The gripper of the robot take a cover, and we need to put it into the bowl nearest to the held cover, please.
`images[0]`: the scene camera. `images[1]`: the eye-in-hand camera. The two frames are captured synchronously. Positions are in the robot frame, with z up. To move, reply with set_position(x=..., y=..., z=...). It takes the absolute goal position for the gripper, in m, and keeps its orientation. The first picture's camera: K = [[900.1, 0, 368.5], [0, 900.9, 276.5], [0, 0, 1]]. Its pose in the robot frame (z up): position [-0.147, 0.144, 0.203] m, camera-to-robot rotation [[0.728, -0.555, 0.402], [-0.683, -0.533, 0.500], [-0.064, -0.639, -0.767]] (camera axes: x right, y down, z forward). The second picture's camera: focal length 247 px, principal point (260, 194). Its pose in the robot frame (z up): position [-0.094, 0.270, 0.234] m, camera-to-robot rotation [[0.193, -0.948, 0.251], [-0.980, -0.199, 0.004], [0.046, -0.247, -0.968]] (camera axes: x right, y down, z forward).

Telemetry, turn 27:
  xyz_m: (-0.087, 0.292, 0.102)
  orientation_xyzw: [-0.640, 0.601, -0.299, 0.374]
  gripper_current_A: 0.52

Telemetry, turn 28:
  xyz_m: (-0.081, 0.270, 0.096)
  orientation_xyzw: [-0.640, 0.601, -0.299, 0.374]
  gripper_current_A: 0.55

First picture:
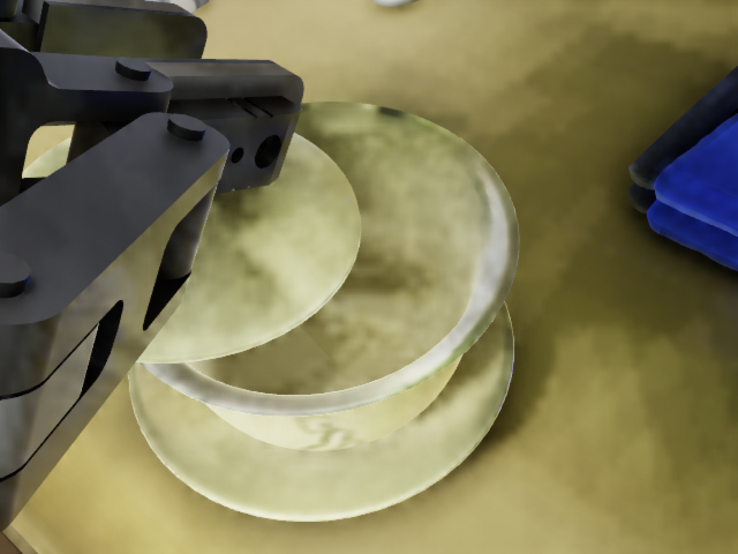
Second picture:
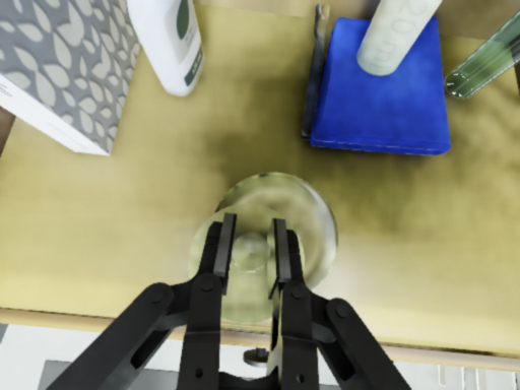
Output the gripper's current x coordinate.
-0.081 m
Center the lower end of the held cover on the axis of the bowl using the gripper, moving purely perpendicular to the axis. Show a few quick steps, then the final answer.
Now at (-0.081, 0.270, 0.096)
Move by (0.021, -0.014, 0.000)
x: -0.081 + 0.021 = -0.060
y: 0.270 - 0.014 = 0.256
z: 0.096 + 0.000 = 0.096
=> set_position(x=-0.060, y=0.256, z=0.096)
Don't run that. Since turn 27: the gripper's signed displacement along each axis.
(0.006, -0.022, -0.006)
